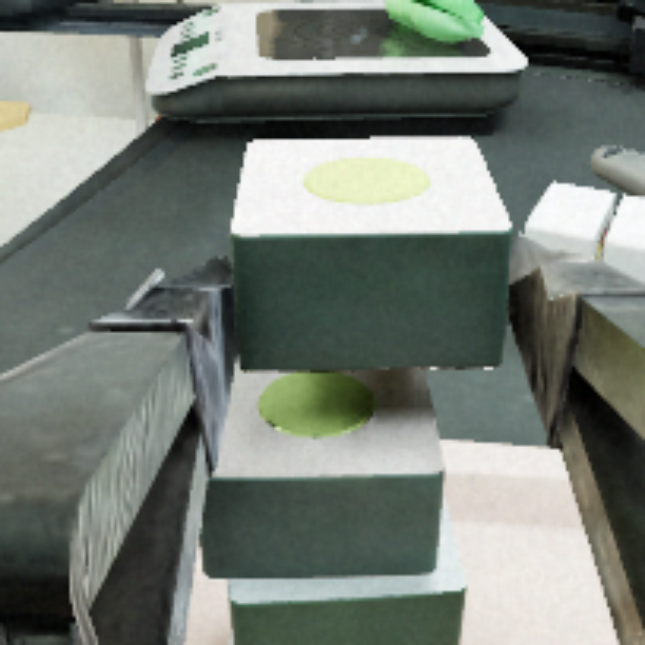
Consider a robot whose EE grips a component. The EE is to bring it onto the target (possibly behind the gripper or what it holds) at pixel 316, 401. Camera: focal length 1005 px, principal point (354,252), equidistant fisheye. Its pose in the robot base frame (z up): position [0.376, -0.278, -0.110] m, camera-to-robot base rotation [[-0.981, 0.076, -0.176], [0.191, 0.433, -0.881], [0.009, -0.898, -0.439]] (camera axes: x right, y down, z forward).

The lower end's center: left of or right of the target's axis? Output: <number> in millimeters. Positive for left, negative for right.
-8
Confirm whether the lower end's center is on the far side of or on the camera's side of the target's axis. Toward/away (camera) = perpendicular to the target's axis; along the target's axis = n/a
far side
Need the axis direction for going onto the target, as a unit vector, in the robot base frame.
[0.00, 0.00, -1.00]
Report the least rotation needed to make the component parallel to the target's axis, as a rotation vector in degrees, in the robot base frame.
[-1, -1, 0]
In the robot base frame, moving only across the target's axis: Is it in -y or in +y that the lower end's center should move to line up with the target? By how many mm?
2 mm +y
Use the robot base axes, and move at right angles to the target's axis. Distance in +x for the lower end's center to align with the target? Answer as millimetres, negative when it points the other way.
+8
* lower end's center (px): (366,309)
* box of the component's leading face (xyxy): [237, 254, 504, 376]
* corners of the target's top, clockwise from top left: (208,341), (421,337), (448,471), (188,476)
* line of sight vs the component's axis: 61 degrees
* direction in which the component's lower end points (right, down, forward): [0.00, 0.90, 0.43]
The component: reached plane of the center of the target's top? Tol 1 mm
no
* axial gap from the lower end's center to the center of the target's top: 15 mm
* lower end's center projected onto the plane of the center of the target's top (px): (364,388)
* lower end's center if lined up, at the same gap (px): (315,320)
